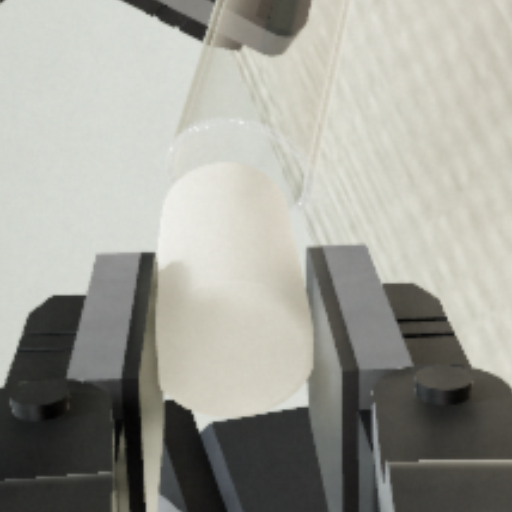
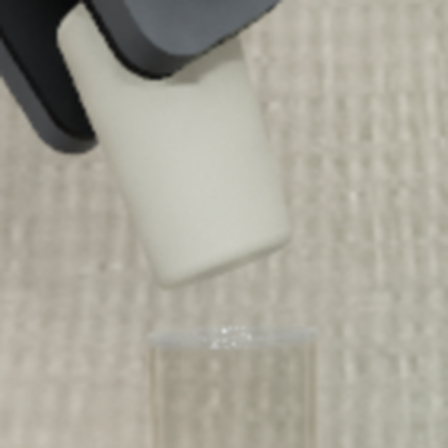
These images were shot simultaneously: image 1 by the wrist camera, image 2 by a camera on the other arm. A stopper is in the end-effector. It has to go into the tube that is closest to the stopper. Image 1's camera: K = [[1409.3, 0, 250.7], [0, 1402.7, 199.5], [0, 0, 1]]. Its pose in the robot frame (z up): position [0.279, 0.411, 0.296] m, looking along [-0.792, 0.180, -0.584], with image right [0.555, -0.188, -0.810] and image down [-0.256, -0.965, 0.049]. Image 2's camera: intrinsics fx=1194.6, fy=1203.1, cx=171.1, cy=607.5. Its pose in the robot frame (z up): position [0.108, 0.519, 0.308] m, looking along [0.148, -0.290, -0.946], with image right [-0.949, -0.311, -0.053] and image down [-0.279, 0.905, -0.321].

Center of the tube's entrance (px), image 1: [238, 178]
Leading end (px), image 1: [224, 212]
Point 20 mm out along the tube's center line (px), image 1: [208, 290]
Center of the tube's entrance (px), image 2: [231, 331]
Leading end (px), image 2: [227, 268]
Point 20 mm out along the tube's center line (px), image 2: [227, 146]
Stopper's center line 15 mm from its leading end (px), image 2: [183, 136]
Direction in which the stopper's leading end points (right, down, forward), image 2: [0.34, 0.92, 0.18]
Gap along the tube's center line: 7 mm
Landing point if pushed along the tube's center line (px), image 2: [229, 331]
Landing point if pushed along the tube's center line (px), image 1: [235, 174]
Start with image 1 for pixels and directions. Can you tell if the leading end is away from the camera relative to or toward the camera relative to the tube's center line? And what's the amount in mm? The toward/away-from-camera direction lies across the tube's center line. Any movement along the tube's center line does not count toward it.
0 mm
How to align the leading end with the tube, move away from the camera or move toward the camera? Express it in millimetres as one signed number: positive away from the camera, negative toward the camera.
0
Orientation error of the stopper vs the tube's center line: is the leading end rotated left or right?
Left
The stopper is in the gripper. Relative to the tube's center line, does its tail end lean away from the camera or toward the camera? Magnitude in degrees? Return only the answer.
16° toward
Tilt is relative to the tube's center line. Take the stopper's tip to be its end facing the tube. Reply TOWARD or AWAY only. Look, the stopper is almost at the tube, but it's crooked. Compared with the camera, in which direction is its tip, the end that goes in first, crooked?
AWAY
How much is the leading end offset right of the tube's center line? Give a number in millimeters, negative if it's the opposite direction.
-1
